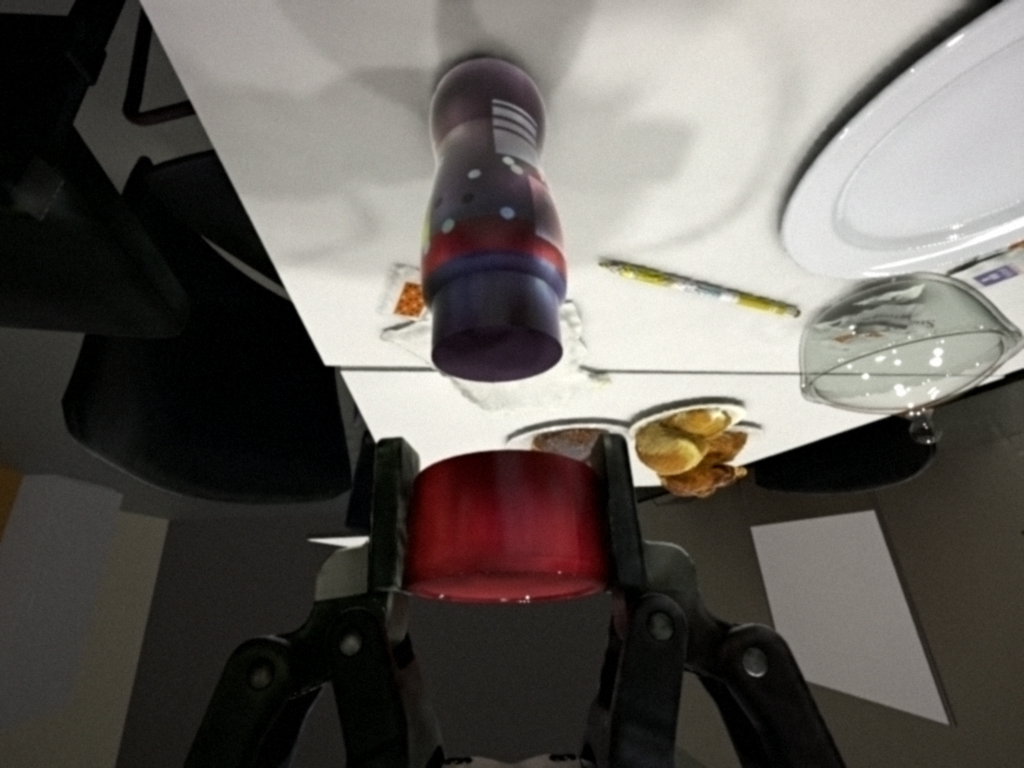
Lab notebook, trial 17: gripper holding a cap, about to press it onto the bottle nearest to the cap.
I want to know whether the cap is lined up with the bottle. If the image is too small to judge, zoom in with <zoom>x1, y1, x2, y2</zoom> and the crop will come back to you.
<zoom>280, 240, 740, 700</zoom>
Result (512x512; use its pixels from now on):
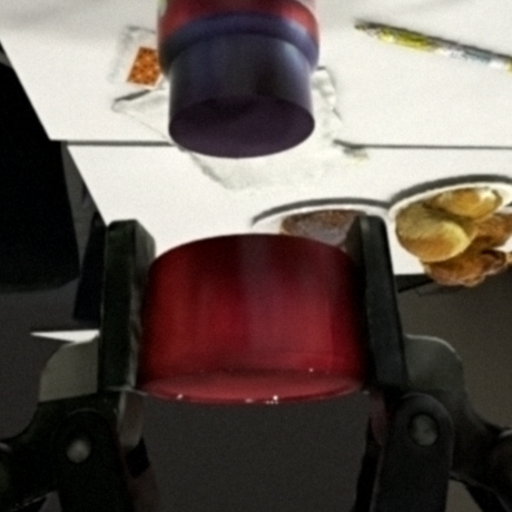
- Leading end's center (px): x=251, y=273
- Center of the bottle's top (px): x=242, y=131
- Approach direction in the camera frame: [-0.06, -0.93, 0.37]
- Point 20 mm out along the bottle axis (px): x=246, y=198
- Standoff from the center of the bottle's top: 40 mm
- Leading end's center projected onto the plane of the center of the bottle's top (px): x=244, y=131
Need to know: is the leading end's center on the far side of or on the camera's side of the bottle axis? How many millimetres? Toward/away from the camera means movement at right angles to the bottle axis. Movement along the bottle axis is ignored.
0 mm
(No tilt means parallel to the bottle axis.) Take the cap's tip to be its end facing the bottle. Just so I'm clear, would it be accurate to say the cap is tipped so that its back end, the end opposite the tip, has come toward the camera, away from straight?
Yes
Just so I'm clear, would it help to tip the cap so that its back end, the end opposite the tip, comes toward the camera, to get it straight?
No
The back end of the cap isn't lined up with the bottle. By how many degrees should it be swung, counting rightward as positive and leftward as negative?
+3°
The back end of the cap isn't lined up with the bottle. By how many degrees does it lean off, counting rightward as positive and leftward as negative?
-3°
